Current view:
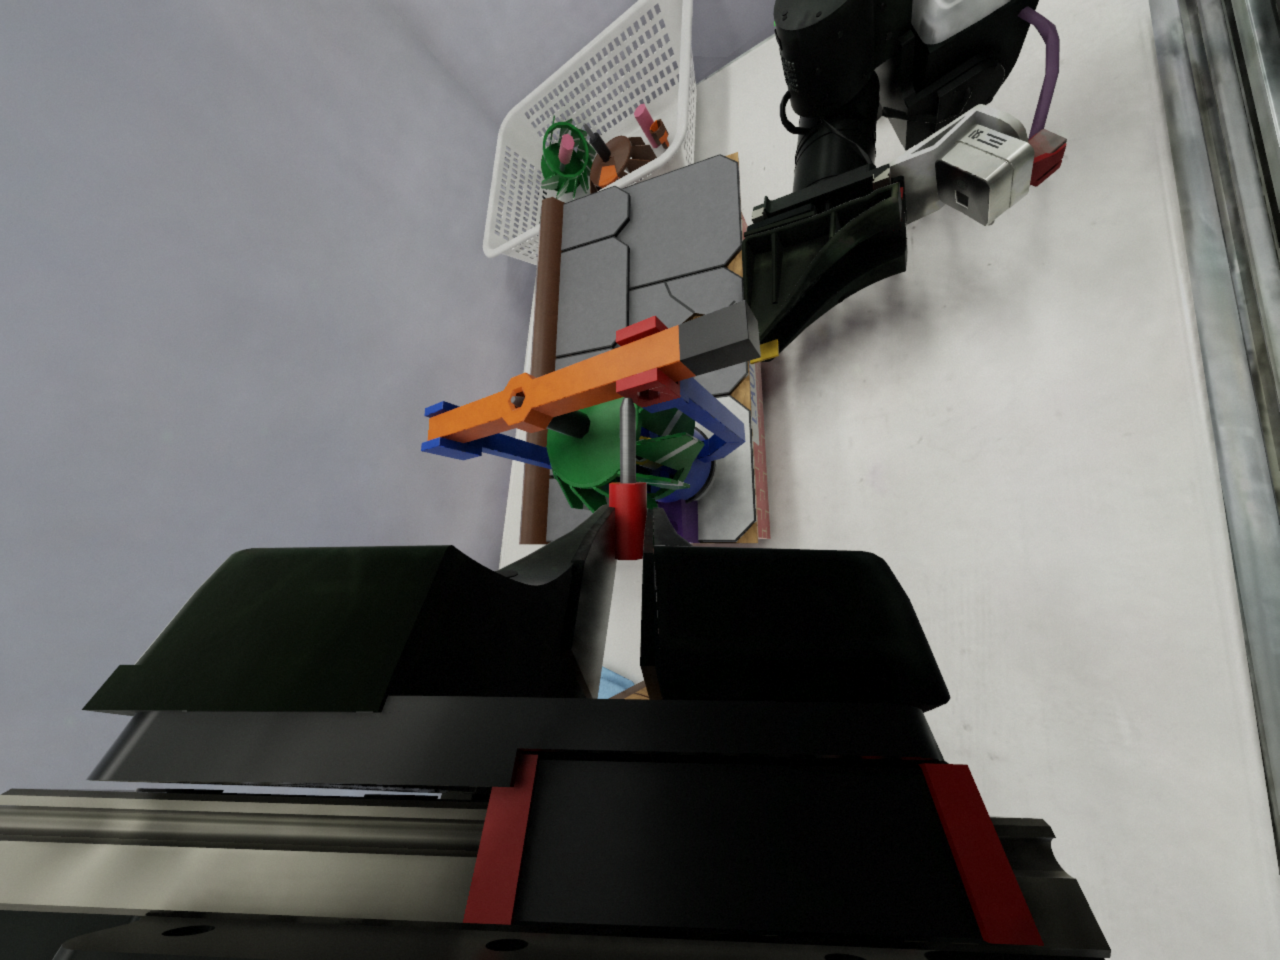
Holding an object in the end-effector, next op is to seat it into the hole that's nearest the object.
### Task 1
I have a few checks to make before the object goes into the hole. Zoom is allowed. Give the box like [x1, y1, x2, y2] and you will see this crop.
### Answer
[580, 380, 700, 500]
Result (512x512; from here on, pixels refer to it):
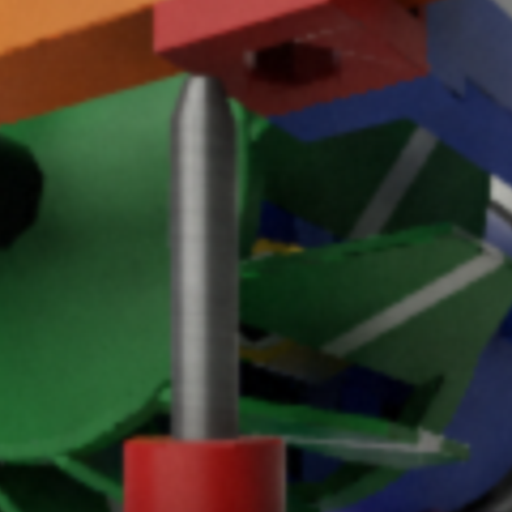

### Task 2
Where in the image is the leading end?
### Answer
(202, 77)

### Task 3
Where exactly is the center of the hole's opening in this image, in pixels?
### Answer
(292, 64)

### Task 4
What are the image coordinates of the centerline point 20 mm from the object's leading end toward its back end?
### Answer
(204, 304)

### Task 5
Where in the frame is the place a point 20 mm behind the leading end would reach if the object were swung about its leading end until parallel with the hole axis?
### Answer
(205, 295)

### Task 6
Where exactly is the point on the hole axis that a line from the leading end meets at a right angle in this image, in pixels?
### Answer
(292, 80)

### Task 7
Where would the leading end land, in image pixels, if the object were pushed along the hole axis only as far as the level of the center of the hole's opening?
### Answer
(202, 61)

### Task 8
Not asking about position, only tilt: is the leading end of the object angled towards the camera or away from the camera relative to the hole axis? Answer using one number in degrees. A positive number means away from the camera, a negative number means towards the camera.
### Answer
-13.4

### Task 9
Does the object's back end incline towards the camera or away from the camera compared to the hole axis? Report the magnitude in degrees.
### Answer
13.4° away

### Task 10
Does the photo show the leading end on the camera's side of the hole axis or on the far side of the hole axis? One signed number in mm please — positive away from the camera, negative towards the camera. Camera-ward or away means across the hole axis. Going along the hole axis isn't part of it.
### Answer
-1.1

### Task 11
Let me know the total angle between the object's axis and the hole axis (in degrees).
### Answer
13.5
